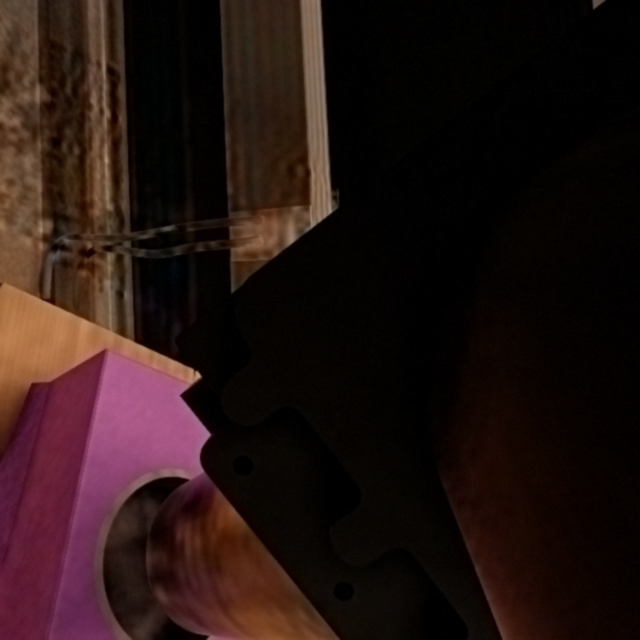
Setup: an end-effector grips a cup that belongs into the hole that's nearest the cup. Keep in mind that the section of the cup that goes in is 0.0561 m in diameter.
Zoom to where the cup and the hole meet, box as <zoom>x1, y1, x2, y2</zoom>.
<zoom>80, 360, 360, 640</zoom>
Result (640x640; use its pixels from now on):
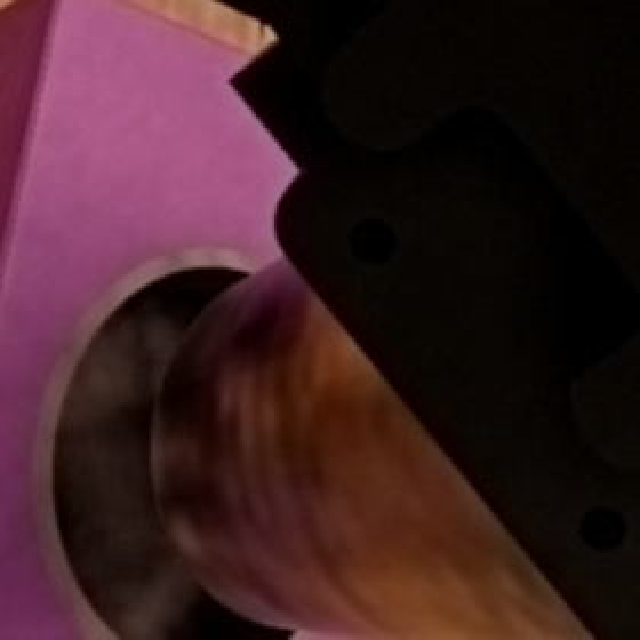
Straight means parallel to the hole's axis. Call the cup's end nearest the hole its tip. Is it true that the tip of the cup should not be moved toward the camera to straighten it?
No
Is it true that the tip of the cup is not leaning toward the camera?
Yes
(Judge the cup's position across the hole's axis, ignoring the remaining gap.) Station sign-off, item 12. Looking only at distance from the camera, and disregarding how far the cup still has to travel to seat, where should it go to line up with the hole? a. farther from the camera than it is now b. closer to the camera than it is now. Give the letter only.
b
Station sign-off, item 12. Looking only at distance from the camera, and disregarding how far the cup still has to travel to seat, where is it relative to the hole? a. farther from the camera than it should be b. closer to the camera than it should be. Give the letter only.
a
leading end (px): (288, 441)
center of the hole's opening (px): (222, 456)
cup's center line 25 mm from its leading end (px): (393, 418)
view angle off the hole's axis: 38 deg
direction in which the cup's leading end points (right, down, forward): [-0.72, 0.37, 0.58]
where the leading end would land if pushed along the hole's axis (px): (262, 447)
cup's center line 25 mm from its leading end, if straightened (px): (400, 416)
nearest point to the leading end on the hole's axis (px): (248, 450)
